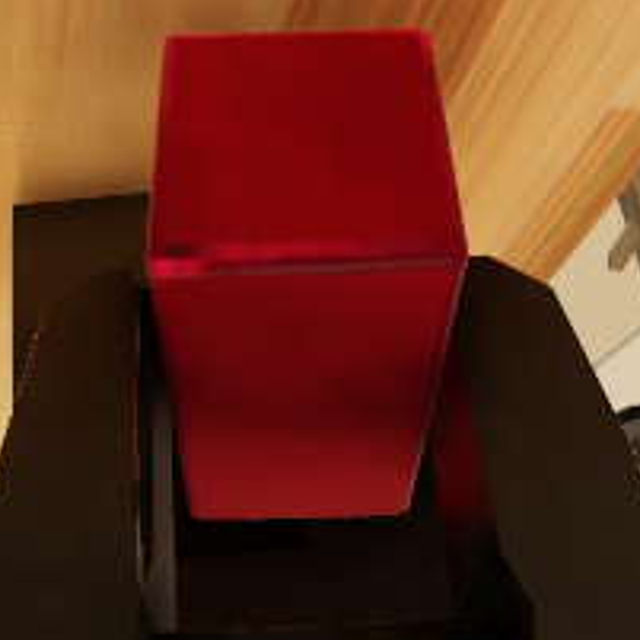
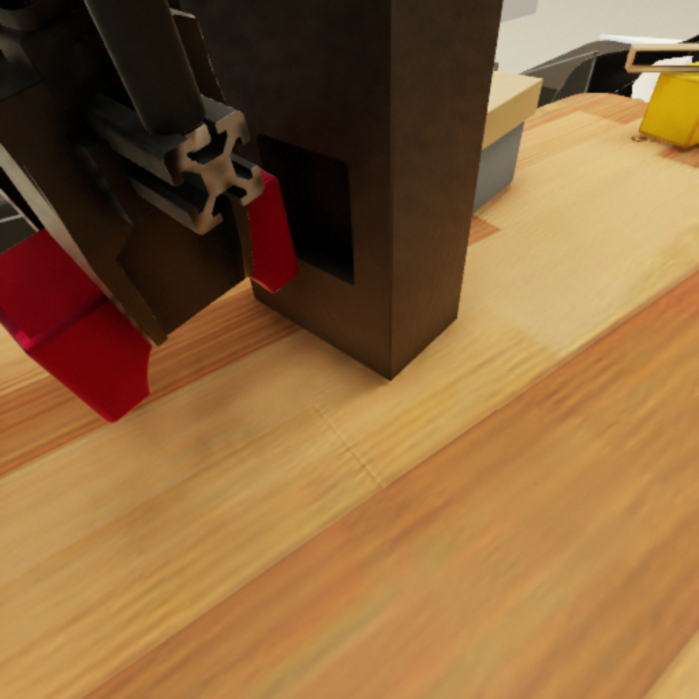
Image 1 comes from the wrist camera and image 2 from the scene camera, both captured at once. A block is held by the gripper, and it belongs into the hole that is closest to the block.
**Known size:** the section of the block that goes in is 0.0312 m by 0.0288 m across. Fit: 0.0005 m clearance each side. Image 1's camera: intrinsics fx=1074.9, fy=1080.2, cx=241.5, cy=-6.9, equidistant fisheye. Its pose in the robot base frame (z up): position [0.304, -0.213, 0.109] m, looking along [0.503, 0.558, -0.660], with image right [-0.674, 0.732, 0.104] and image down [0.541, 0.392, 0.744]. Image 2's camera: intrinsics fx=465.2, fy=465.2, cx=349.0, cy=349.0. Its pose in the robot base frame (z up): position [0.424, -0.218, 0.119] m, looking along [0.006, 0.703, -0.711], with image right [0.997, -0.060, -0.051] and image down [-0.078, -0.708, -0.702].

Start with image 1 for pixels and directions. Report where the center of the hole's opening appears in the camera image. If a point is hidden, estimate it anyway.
[194, 450]
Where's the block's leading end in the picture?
[296, 420]
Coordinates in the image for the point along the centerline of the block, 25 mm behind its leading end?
[298, 327]
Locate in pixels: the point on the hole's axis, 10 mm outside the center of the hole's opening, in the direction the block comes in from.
[189, 428]
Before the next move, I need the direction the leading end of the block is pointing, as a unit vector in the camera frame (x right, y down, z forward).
[0.03, 0.76, 0.65]
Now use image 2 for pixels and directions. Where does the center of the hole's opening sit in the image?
[307, 212]
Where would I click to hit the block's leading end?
[254, 206]
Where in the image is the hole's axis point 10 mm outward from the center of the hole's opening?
[276, 229]
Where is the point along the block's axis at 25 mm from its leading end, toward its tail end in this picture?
[176, 261]
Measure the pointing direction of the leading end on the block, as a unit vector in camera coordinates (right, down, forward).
[0.67, -0.64, 0.38]
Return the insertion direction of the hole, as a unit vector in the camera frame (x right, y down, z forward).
[0.67, -0.55, 0.50]
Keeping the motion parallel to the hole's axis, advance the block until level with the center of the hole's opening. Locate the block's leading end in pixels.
[268, 199]
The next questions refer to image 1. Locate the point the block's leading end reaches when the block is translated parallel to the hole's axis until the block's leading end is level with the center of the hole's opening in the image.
[296, 431]
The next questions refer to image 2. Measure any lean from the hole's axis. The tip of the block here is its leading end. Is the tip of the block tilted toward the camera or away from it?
toward
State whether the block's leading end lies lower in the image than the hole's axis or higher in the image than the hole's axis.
higher
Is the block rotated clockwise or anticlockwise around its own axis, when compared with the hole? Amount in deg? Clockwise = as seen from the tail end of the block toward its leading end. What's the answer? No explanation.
6° clockwise
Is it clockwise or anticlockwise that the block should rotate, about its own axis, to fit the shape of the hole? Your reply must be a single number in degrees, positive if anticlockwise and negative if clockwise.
+6
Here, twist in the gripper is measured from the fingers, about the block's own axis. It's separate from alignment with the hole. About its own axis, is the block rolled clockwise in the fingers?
yes
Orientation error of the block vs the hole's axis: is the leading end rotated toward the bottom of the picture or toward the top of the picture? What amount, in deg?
6° up
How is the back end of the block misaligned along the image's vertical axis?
Tilted down
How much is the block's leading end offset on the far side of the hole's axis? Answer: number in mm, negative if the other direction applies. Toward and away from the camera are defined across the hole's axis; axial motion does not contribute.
+12.9
